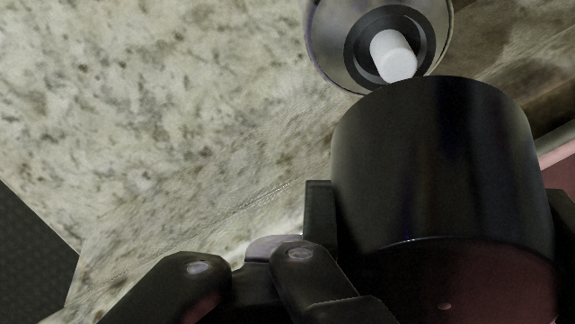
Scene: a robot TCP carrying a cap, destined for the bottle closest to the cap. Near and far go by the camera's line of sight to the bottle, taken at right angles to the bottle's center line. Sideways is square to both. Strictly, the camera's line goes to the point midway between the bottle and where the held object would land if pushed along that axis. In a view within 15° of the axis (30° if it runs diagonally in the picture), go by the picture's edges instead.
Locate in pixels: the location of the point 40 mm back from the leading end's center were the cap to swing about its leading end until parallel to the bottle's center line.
[474, 243]

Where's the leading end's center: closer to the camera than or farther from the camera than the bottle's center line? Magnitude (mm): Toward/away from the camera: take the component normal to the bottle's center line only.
Farther, 8.2 mm

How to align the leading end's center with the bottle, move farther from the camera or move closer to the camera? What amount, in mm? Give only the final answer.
Closer, 8.2 mm

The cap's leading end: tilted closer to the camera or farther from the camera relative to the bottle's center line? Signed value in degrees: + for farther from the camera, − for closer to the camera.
-11

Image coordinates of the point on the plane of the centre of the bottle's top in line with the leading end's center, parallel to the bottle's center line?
[401, 93]

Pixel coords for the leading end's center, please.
[428, 148]

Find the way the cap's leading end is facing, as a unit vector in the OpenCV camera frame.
[0.07, -0.74, 0.66]

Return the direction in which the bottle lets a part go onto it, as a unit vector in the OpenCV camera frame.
[-0.06, -0.52, 0.85]

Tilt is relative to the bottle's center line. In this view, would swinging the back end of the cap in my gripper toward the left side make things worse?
Yes

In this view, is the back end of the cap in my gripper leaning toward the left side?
Yes

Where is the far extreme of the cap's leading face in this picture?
[461, 203]

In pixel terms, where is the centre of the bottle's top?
[398, 67]

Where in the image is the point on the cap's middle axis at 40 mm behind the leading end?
[442, 279]

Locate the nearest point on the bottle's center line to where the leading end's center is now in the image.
[426, 120]

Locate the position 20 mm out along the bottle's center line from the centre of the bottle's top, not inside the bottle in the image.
[414, 96]

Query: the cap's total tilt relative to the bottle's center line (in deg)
18°
